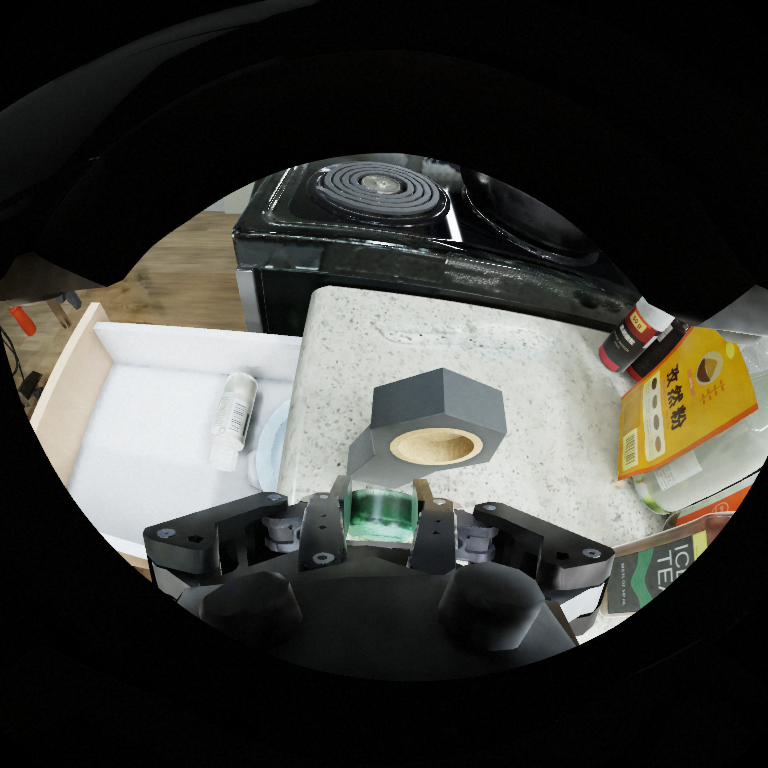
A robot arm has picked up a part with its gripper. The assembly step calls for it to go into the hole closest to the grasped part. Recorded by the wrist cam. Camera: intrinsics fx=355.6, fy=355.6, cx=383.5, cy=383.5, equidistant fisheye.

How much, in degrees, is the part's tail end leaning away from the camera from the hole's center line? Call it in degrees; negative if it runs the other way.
-0.2
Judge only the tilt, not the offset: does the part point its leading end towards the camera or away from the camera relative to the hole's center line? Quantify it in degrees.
0.2° away
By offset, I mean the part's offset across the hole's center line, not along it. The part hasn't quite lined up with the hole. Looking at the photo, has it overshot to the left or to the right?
It has overshot to the left.
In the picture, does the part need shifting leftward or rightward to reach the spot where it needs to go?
It needs shifting rightward.
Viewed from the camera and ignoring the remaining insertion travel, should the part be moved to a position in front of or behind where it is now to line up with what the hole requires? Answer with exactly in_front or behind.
in_front
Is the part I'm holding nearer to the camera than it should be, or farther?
It's farther than it should be.
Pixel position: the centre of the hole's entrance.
(436,448)
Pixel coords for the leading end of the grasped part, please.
(382,499)
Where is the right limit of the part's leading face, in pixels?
(418,500)
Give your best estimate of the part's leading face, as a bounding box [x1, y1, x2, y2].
[346, 488, 418, 507]
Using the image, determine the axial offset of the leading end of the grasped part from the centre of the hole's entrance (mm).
26.6
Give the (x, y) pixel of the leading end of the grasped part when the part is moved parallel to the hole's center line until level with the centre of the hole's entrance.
(385,454)
